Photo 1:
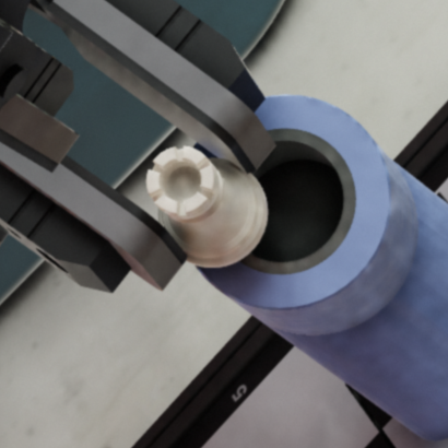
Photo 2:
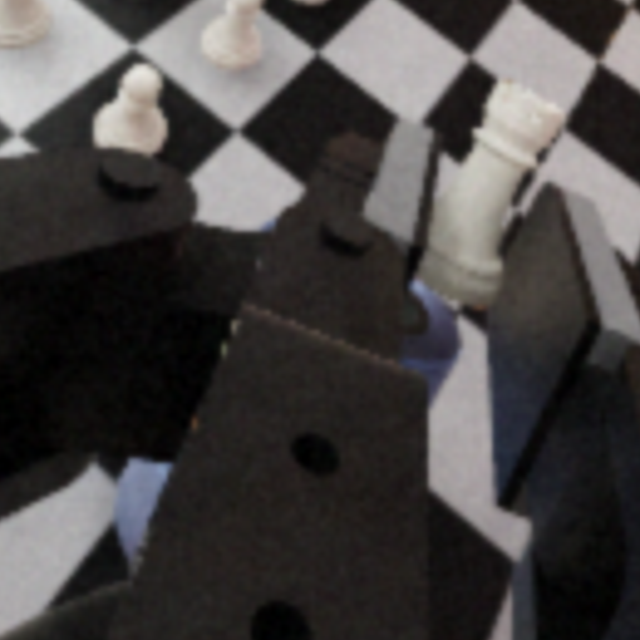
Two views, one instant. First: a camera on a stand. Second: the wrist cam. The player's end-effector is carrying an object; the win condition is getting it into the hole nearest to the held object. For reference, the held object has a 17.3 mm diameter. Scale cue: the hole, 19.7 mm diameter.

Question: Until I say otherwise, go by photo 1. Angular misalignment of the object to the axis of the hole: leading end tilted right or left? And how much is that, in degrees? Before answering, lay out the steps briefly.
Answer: Leading end at (214, 214)
20 mm back along its center line: (190, 190)
If it were straight, that would be at (189, 193)
The difference has a component of 1.3 px right
At about 6.43 px/mm, that's 1.3 / 6.43 = 0.2 mm
Its rear end leans asin(0.2 / 20) = 1° that way, so its leading end points left
So: Left, 1°
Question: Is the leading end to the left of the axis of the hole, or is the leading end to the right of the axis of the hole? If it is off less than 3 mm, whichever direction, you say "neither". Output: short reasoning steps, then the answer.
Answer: Leading end at (214, 214), hole at (282, 201)
Gap along the axis ≈ 8.8 mm
Pushed straight in, it lands at (225, 223)
Its miss has a component of 57.4 px left
Scale that way ≈ 6.16 px/mm
Offset = 57.4 / 6.16 = 9.3 mm
So: Left
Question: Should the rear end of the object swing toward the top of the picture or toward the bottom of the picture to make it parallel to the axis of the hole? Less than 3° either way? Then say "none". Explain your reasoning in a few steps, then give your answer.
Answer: Leading end at (214, 214)
20 mm back along its center line: (190, 190)
If it were straight, that would be at (189, 193)
The difference has a component of 2.8 px toward the top of the picture
At about 6.46 px/mm, that's 2.8 / 6.46 = 0.4 mm
Its rear end leans asin(0.4 / 20) = 1° that way, so its leading end points toward the bottom of the picture
So: none
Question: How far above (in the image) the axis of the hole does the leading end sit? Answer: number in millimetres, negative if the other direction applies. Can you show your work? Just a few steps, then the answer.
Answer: Leading end at (214, 214), hole at (282, 201)
Gap along the axis ≈ 8.8 mm
Pushed straight in, it lands at (225, 223)
Its miss has a component of 20.5 px toward the bottom of the picture
Scale that way ≈ 6.17 px/mm
Offset = 20.5 / 6.17 = 3.3 mm
So: -3.3
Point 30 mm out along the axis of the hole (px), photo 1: (248, 168)
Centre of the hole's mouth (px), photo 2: (362, 282)
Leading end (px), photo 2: (439, 272)
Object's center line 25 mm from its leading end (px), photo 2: (520, 119)
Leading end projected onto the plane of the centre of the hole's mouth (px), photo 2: (409, 326)
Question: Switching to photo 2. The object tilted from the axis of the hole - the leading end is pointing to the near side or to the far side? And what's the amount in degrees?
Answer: Far side, 1°
